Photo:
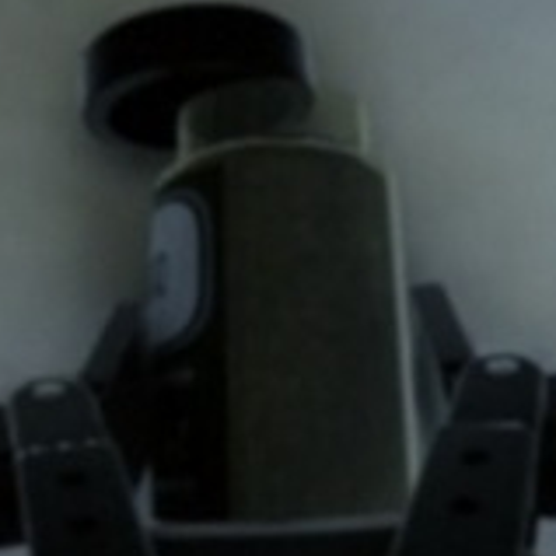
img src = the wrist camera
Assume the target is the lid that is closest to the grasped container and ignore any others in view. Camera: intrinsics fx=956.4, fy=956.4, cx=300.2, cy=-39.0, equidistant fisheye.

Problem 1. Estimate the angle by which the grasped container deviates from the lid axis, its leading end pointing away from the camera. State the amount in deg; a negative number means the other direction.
-0.2
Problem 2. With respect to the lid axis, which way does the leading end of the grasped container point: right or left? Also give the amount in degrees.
Right, 5.6°
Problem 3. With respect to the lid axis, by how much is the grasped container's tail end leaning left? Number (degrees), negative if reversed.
+5.6
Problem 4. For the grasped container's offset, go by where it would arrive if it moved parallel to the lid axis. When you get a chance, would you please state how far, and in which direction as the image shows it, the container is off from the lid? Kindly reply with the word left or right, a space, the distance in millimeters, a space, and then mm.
right 13.7 mm
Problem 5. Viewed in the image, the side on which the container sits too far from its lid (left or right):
Right
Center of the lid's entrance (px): [199, 115]
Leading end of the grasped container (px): [272, 118]
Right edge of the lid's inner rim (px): [291, 104]
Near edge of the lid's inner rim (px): [190, 73]
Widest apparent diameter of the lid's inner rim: 184 px
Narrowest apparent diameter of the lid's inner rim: 76 px
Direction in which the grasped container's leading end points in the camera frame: [-0.04, -0.84, 0.54]
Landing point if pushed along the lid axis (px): [271, 106]
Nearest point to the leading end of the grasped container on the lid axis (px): [200, 126]
